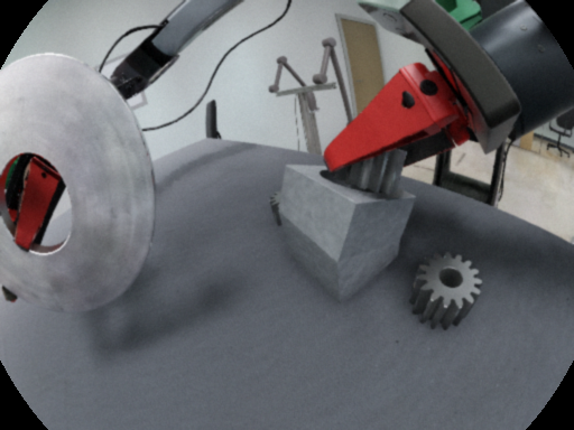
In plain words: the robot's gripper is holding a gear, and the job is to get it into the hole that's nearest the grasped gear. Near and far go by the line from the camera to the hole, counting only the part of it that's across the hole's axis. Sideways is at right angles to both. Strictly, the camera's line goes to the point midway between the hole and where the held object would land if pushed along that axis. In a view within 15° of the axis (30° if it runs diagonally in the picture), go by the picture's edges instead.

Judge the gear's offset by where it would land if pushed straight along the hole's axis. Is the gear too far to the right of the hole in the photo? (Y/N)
Y
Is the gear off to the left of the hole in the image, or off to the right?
It's off to the right.
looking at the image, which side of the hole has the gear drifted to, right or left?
right
